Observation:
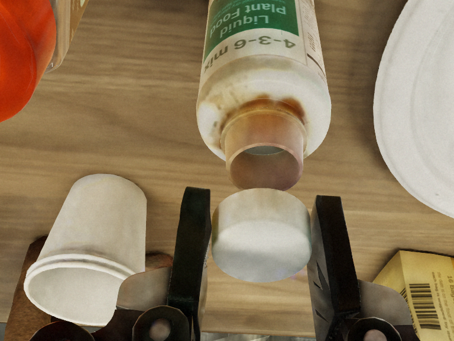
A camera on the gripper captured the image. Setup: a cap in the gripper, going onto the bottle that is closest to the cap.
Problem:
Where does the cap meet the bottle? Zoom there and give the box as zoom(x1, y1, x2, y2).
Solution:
zoom(180, 100, 390, 310)
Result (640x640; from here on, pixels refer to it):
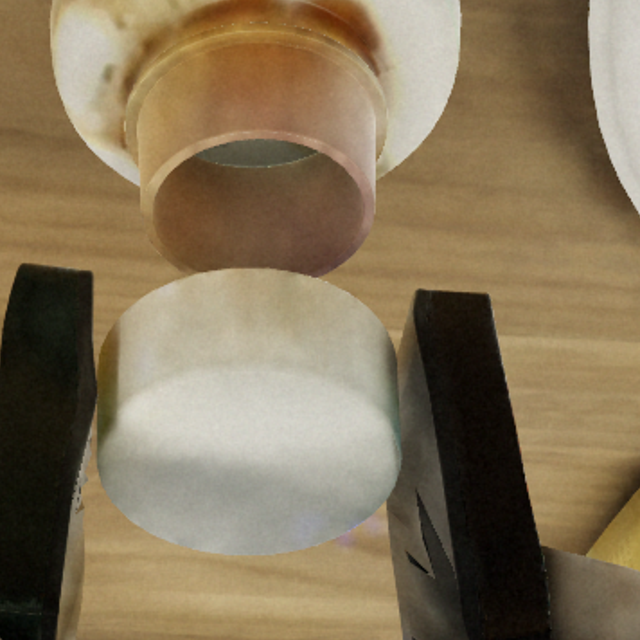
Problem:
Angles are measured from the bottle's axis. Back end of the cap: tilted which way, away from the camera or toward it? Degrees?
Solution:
Toward the camera, 3°
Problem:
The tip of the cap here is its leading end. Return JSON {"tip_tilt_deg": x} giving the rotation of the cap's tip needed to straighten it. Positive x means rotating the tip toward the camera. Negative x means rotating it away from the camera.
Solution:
{"tip_tilt_deg": 3}
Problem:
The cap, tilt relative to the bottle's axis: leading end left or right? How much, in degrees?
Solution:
0 degrees
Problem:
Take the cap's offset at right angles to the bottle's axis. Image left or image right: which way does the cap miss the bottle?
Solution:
Image left
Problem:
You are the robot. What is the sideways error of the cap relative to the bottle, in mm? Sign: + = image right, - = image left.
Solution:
-1 mm
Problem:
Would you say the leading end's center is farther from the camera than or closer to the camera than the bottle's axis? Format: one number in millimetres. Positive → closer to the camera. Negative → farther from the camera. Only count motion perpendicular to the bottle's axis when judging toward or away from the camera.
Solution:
-5
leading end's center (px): (246, 367)
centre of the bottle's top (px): (257, 215)
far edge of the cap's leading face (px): (249, 459)
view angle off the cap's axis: 50 degrees
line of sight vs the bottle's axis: 47 degrees
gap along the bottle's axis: 14 mm
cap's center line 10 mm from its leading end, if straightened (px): (248, 460)
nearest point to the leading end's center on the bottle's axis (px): (260, 329)
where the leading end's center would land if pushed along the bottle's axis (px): (244, 254)
